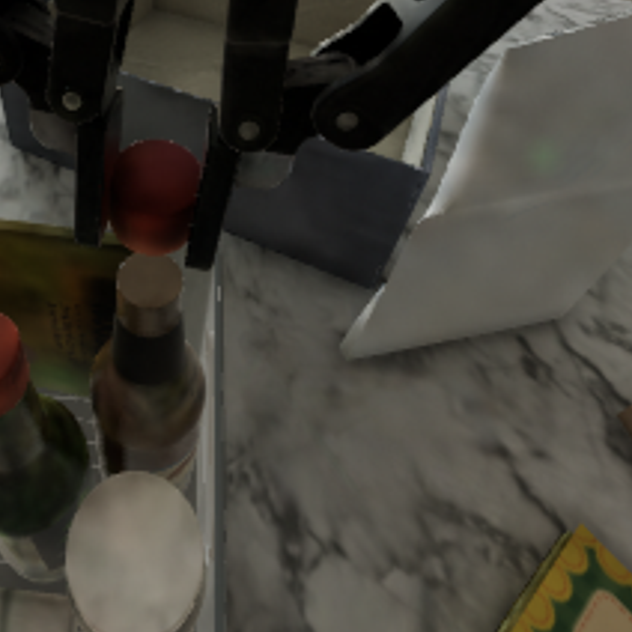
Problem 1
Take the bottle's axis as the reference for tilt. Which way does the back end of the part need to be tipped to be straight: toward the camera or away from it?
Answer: The back end needs to be tipped away from the camera.
